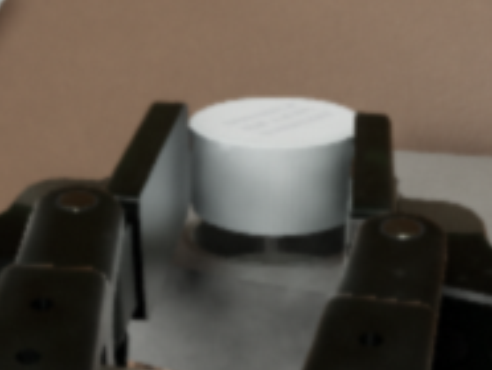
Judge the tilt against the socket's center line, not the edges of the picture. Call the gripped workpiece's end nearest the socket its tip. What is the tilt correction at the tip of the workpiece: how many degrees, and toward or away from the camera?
4° toward the camera
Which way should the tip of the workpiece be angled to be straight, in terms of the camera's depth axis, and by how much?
Toward the camera, 4°
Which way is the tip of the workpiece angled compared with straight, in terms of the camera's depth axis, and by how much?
Away from the camera, 4°
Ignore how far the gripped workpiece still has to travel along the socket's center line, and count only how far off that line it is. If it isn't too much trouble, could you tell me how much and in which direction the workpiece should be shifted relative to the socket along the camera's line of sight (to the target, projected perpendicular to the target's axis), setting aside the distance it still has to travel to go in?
8.5 mm away from the camera
